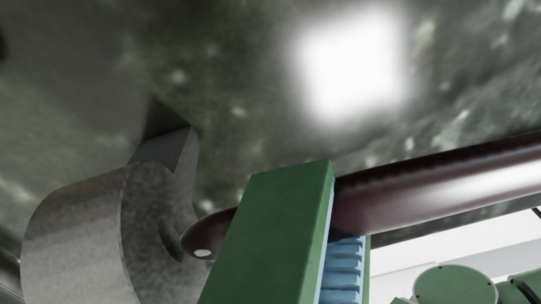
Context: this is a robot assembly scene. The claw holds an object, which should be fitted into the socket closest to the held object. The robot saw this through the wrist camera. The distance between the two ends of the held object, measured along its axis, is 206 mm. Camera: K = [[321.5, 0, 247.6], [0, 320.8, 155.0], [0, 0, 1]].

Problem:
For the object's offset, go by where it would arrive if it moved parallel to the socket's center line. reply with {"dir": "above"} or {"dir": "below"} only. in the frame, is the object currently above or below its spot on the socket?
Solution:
{"dir": "below"}
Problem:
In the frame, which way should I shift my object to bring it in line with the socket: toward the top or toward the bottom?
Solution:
top
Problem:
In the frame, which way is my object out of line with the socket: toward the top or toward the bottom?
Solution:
bottom
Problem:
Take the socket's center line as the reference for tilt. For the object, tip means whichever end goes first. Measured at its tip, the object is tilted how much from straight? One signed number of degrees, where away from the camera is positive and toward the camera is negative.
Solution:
+20°
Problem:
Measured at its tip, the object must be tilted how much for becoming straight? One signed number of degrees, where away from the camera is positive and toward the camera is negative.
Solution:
-20°
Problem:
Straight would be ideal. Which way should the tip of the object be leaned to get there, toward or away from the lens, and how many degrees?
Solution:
Toward the lens, 20°
